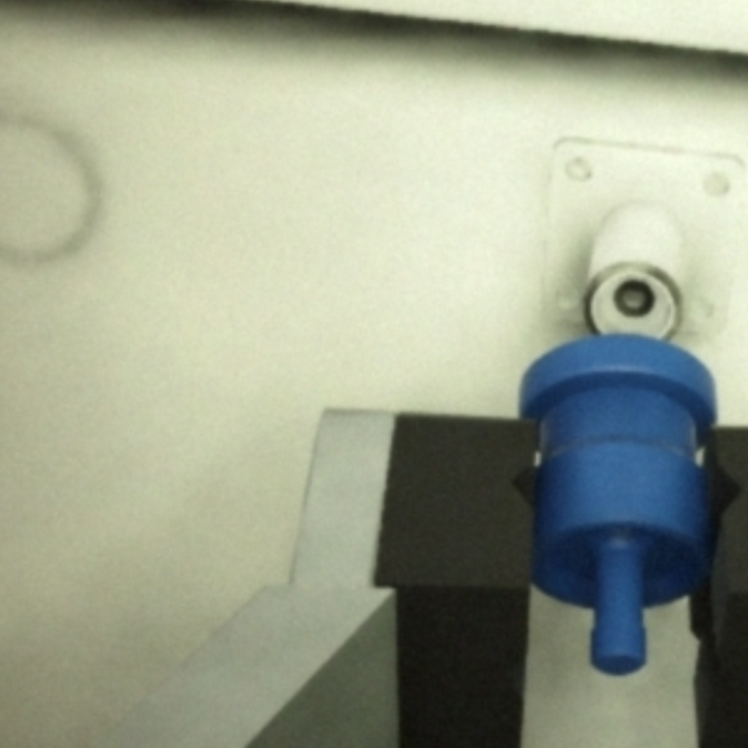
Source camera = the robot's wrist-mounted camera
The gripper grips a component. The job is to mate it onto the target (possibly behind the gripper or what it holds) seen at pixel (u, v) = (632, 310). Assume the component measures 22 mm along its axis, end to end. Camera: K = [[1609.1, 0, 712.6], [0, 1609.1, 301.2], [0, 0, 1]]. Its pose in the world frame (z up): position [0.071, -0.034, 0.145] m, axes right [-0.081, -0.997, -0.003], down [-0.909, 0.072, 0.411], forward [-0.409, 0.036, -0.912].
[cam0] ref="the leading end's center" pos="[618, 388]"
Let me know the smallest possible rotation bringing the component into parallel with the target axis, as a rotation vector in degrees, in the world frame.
[0, 28, 0]
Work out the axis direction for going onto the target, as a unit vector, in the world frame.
[0.00, 0.00, -1.00]
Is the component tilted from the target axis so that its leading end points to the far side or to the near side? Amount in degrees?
27° to the near side
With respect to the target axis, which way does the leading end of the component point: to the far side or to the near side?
near side
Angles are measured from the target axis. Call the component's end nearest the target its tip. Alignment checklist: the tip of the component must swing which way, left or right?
right
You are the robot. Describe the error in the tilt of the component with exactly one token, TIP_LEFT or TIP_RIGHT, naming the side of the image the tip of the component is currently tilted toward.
TIP_LEFT
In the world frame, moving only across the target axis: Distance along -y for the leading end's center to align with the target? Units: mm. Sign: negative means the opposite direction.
0.4
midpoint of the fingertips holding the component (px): [615, 469]
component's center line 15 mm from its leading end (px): [618, 566]
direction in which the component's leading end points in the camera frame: [-0.04, -0.79, 0.61]
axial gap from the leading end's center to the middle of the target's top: 14.1 mm
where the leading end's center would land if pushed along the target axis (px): [627, 309]
